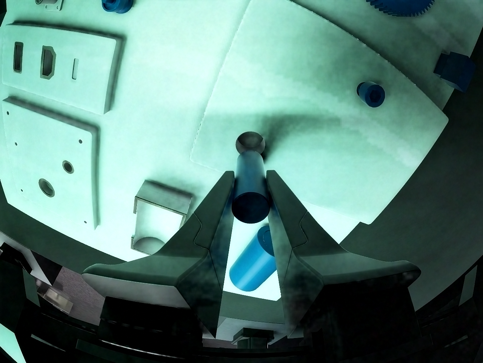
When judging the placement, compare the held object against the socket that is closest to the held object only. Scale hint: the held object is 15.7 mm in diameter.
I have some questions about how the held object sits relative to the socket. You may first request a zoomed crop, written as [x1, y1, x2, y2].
[190, 120, 350, 280]
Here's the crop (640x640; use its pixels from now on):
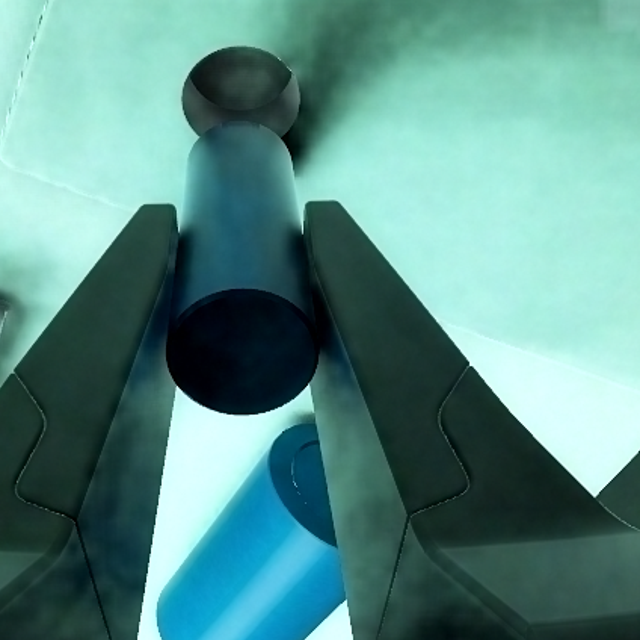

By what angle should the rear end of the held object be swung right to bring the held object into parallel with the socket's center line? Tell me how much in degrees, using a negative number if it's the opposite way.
0

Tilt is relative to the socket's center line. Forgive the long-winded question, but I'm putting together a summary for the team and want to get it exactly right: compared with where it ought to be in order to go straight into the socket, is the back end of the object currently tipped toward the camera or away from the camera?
Toward

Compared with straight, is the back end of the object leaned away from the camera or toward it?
Toward the camera

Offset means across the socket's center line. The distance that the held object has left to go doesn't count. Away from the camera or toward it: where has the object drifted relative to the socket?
Away from it

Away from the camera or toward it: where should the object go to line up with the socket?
Toward it
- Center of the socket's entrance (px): (240, 100)
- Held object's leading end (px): (239, 169)
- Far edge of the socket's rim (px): (241, 151)
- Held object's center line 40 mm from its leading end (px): (241, 311)
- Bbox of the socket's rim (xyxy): [182, 47, 298, 151]
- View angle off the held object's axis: 23°
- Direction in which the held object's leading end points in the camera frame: [0.03, -0.46, 0.89]
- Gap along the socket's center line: 1.6 mm
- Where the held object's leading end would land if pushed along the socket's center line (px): (239, 164)
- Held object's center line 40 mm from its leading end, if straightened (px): (239, 348)
